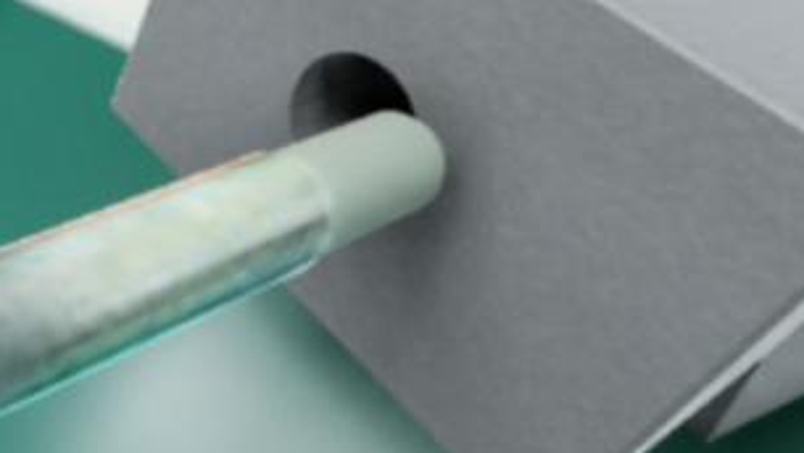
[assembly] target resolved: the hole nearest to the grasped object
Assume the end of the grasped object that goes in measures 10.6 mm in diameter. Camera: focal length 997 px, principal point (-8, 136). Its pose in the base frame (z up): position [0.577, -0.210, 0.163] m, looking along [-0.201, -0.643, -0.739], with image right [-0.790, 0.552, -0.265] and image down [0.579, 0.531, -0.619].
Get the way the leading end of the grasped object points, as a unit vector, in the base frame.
[-0.89, -0.01, -0.45]

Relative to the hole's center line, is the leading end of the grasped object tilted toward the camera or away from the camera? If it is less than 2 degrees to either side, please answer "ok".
ok

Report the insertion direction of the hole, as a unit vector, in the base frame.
[-0.88, 0.00, -0.47]

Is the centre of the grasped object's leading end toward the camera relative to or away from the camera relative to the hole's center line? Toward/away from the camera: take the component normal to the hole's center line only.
Toward

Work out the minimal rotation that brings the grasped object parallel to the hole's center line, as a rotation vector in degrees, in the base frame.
[0, -1, -1]

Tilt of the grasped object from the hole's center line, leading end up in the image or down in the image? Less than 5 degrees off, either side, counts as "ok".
ok

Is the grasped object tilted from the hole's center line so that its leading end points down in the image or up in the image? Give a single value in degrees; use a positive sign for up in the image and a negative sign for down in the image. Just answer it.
1

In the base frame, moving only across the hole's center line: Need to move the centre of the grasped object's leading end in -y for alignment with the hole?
Yes

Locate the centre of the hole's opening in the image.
(350, 125)

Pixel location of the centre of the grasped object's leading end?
(404, 157)

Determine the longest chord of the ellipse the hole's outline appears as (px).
151

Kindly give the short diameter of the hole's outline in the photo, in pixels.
122

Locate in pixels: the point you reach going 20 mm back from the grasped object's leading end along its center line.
(261, 217)

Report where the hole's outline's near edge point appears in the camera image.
(411, 102)

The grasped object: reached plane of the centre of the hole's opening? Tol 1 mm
No

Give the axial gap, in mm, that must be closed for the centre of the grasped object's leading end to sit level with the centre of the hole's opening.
3.6 mm

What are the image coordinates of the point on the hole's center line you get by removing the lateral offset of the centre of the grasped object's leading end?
(327, 133)

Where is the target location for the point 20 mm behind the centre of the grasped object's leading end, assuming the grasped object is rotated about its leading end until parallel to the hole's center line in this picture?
(261, 211)

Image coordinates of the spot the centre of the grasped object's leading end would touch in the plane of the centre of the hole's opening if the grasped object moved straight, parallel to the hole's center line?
(427, 148)
